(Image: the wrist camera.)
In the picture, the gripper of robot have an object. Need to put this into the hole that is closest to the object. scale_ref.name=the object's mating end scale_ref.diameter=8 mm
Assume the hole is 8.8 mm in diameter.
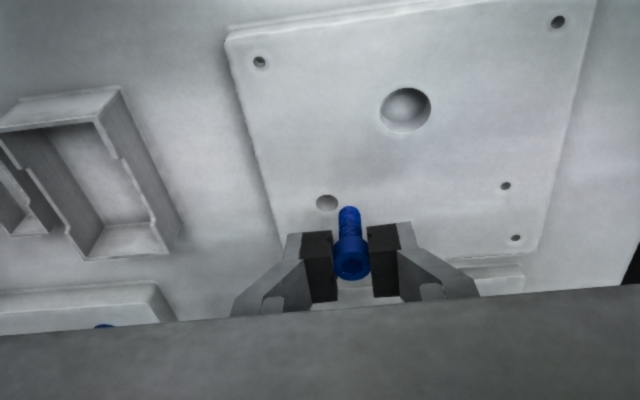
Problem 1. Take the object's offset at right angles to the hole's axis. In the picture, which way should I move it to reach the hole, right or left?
left
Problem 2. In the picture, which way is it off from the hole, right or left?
right
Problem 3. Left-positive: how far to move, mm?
8.7 mm
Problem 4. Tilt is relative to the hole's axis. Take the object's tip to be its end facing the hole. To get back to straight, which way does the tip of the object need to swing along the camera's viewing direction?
Toward the camera
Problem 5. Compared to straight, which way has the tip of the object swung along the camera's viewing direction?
Away from the camera
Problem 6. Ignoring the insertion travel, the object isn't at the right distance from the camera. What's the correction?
Move it farther from the camera.
